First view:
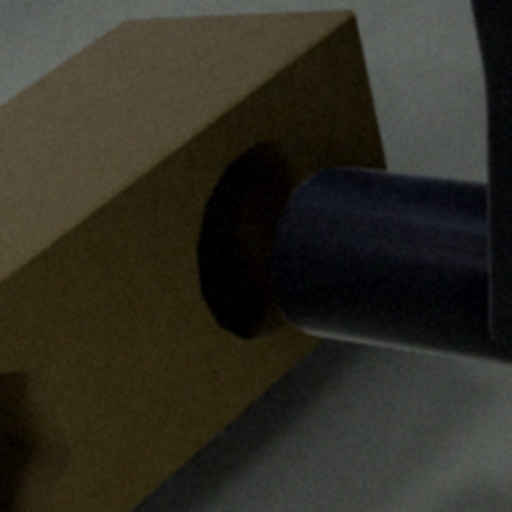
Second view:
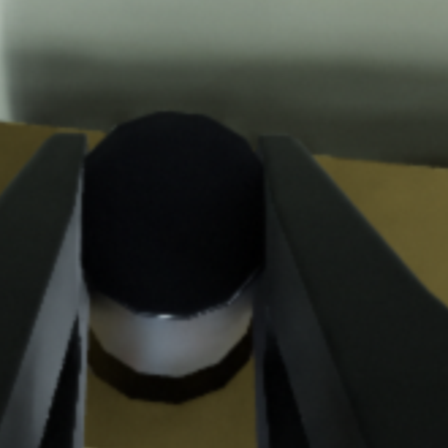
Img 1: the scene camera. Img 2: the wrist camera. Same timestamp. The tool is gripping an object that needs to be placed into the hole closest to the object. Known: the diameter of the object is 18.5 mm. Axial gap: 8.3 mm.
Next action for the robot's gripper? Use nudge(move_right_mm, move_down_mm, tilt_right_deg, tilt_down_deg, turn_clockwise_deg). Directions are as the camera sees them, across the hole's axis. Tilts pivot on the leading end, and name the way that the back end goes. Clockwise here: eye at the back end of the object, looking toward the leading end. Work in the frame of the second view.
nudge(-0.3, 0.0, -1, 0, 0)
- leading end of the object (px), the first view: (323, 250)
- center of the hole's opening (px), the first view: (265, 241)
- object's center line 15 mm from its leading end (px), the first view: (444, 267)
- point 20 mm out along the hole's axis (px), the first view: (417, 260)
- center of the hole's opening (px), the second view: (166, 294)
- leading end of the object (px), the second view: (168, 285)
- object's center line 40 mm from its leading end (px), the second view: (172, 219)
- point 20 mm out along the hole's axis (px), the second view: (165, 270)
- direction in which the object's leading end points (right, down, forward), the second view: [-0.01, 0.33, 0.94]
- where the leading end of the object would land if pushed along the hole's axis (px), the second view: (169, 294)
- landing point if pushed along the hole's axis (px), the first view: (263, 243)
